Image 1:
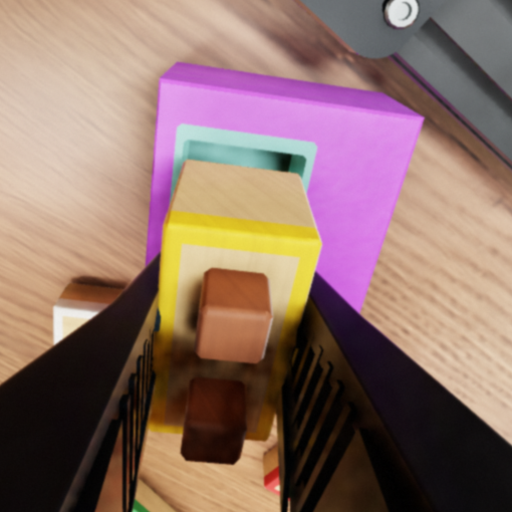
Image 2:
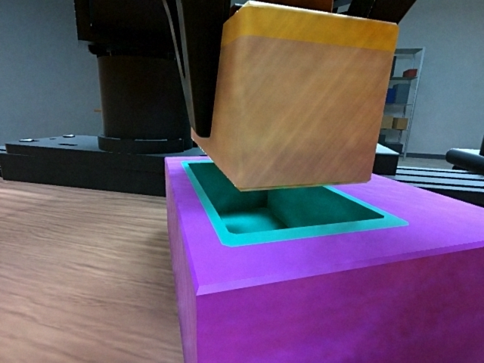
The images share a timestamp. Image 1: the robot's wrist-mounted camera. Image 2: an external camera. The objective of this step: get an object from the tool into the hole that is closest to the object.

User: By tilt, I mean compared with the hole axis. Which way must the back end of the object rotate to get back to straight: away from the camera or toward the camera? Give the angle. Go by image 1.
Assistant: Toward the camera, 2°
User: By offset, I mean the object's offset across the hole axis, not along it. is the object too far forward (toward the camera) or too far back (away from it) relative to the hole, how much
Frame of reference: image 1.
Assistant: too far forward, 0.7 mm
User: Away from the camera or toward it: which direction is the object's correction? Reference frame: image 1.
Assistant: Away from the camera.
